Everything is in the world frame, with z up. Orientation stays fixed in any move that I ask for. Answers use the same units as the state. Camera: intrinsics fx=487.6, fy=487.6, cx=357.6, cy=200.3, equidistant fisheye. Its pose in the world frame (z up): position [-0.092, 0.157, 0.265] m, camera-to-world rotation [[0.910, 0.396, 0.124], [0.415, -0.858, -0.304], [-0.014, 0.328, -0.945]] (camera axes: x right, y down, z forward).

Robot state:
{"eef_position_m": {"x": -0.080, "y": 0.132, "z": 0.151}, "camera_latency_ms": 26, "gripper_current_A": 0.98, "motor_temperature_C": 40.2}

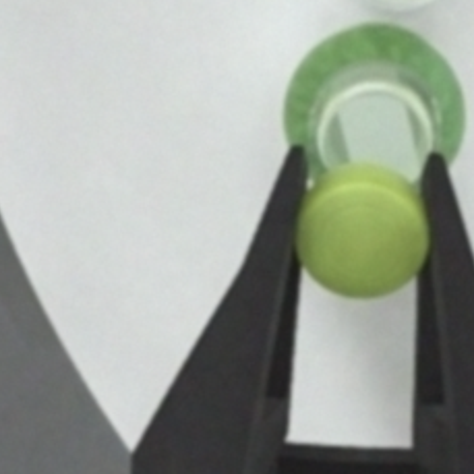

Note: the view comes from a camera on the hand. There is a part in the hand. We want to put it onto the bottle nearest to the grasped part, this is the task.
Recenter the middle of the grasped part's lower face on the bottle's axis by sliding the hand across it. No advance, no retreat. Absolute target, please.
{"x": -0.084, "y": 0.148, "z": 0.151}

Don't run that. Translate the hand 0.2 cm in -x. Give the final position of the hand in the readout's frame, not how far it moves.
{"x": -0.082, "y": 0.132, "z": 0.151}
